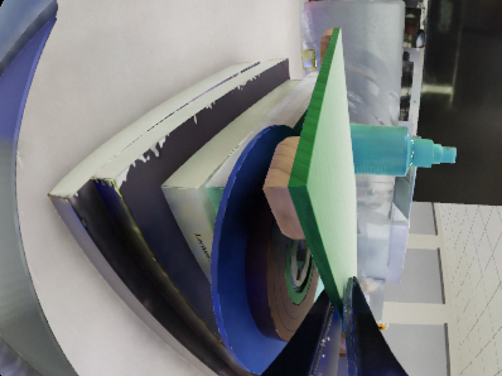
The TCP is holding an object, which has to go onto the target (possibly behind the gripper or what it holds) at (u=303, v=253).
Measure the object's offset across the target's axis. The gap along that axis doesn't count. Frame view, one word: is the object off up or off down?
up
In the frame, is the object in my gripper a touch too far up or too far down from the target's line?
up
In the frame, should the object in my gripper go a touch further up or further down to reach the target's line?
down
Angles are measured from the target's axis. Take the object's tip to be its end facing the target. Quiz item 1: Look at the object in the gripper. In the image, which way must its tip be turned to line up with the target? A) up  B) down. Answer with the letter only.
A
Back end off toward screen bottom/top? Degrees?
Toward screen top, 7°
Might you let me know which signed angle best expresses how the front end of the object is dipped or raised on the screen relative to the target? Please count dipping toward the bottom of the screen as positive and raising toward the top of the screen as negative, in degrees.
+7°
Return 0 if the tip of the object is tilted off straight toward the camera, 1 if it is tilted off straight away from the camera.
0
